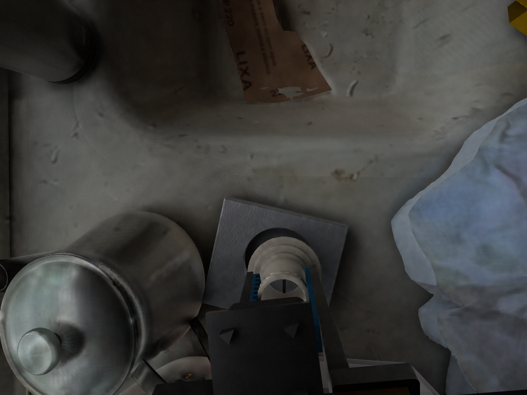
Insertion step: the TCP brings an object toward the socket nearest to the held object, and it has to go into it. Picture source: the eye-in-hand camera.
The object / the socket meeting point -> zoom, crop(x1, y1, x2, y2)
crop(220, 190, 370, 340)
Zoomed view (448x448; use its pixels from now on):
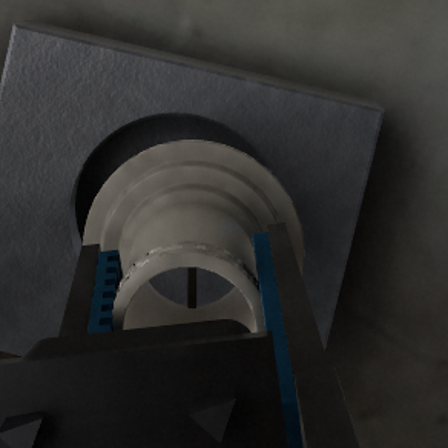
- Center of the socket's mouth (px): [175, 219]
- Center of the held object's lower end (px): [192, 248]
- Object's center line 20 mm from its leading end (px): [191, 275]
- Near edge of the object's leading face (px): [203, 140]
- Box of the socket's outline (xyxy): [69, 112, 284, 325]
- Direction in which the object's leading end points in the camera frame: [0.08, -0.04, 1.00]
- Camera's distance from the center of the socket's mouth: 25.1 cm
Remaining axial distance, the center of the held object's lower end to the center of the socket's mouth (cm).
Unclear when looking along the axis: about 0.10 to 2.80 cm. A look from the side would settle it.
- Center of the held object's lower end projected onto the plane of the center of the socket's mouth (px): [194, 223]
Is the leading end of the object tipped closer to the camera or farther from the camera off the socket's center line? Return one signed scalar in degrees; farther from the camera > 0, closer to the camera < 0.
+1
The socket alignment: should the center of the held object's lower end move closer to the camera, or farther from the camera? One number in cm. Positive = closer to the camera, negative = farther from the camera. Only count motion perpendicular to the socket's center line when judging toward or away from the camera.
+0.05
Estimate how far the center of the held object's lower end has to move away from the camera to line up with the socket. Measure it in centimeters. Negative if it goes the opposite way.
-0.05
